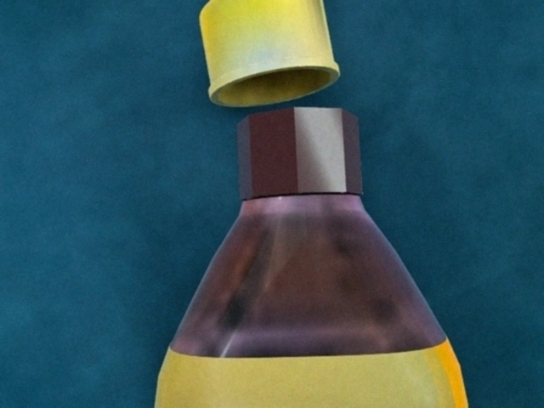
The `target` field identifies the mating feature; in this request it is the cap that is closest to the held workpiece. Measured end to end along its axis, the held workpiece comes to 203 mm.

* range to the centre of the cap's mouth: 14.1 cm

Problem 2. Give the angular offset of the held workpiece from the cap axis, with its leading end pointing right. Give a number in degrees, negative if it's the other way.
7.7

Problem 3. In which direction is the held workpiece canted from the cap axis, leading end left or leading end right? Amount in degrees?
7.7° right
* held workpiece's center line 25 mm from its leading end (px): (301, 231)
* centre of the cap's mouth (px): (275, 88)
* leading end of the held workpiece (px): (296, 120)

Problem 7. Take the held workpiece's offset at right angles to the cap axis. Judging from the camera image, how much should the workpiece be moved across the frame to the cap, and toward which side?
3.7 mm toward the left

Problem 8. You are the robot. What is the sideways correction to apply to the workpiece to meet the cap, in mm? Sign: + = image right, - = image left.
-3.7 mm

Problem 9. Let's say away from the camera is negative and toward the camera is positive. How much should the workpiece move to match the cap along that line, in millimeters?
-11.8 mm

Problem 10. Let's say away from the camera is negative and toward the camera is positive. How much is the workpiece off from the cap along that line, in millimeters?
+11.8 mm
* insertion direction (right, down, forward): [-0.18, -0.98, 0.05]
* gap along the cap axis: 11.1 mm

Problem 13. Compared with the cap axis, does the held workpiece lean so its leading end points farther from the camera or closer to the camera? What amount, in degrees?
1.1° farther
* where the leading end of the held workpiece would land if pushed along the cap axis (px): (287, 72)
